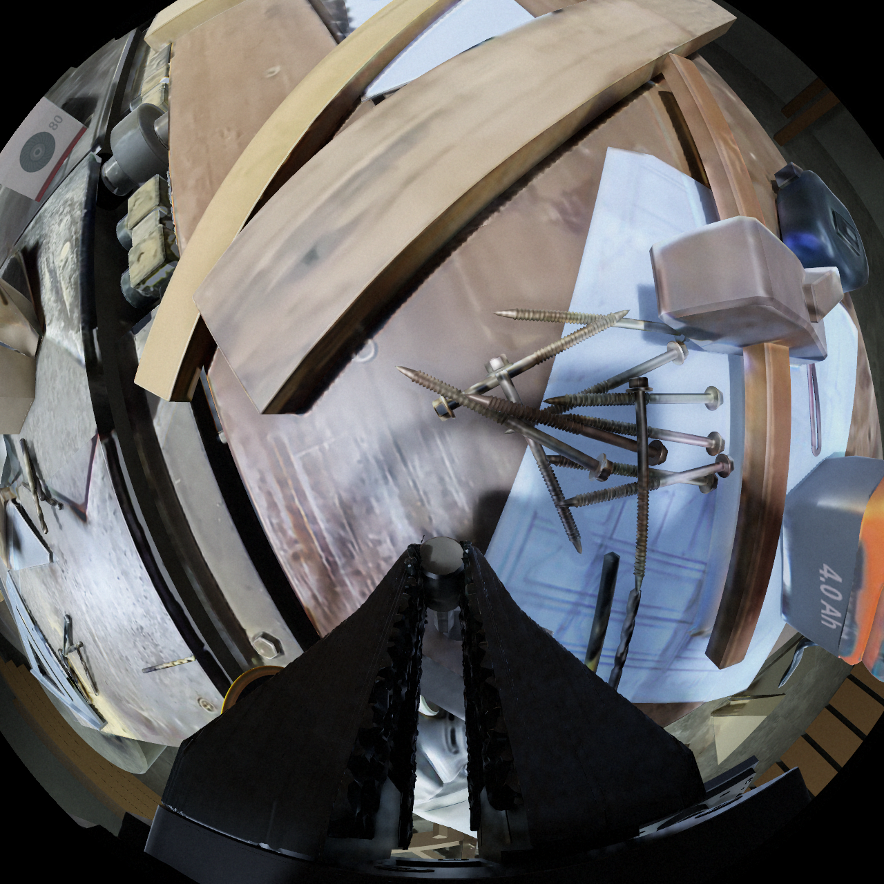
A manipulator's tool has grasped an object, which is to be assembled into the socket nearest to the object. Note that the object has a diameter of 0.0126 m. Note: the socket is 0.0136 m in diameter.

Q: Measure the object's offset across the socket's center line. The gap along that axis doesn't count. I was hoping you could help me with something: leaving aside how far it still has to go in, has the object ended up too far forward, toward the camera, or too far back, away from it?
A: forward
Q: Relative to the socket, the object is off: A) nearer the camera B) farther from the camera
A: A
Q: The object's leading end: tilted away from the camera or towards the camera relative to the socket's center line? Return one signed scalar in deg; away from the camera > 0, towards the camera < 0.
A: +12
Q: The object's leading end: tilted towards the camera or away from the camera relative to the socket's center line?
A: away
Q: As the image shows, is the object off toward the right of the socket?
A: No
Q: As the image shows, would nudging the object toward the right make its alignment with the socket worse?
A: No
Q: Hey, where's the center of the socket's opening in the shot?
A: (460, 625)
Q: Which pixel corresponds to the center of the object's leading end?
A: (444, 625)
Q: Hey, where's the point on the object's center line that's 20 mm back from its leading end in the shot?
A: (443, 602)
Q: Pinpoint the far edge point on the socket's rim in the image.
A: (460, 610)
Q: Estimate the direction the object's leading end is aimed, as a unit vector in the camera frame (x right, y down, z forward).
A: [0.02, 0.77, 0.64]
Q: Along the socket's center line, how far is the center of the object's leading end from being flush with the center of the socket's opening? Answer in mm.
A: 2.7 mm
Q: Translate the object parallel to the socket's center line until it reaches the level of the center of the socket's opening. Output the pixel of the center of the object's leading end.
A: (444, 629)
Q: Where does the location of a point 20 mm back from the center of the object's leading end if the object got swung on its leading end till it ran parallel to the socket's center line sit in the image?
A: (443, 590)
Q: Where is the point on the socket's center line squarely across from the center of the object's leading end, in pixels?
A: (460, 621)
